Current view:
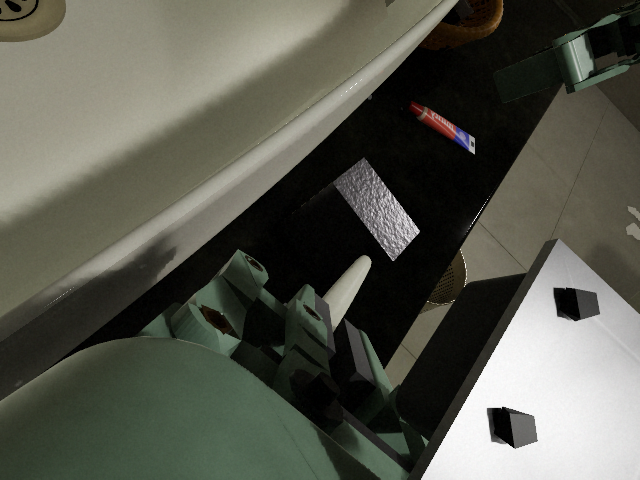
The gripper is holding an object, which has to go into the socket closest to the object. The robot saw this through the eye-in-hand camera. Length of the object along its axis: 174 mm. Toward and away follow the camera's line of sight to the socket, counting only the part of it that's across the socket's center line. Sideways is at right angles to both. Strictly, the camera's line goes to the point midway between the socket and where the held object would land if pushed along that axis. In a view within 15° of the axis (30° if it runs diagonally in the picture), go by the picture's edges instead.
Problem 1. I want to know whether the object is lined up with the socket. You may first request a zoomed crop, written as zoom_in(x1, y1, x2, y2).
zoom_in(320, 220, 420, 320)
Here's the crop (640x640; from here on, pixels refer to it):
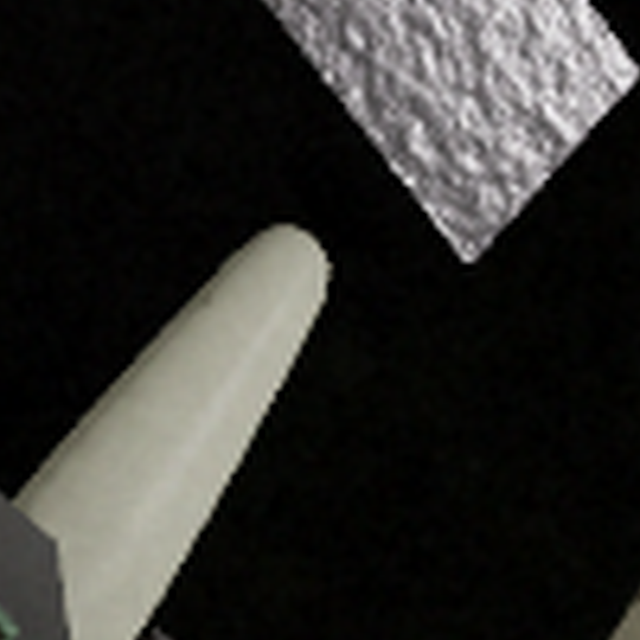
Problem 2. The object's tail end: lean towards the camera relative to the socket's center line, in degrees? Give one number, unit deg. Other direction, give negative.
+8
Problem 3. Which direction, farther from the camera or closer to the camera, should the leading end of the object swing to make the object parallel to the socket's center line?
closer
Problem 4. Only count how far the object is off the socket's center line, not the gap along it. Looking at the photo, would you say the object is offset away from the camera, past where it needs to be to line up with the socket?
No
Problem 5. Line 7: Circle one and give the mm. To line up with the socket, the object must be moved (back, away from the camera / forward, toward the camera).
Back, away from the camera, 6 mm
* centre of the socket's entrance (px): (328, 198)
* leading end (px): (308, 239)
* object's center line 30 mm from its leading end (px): (133, 485)
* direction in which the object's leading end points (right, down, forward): [0.48, -0.54, 0.69]
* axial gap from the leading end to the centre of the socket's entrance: 9 mm
